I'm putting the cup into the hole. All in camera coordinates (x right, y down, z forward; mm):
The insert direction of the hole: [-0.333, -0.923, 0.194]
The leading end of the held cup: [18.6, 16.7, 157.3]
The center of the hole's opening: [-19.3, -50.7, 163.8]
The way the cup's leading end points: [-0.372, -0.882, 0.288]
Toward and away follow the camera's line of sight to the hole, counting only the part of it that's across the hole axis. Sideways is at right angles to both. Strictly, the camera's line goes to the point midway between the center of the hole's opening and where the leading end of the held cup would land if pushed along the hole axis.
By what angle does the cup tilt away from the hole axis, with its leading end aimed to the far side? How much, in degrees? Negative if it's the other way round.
5

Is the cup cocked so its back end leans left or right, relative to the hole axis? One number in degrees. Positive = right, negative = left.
3

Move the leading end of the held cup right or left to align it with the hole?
Left

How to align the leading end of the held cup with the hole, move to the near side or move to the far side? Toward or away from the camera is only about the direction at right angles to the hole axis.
Near side
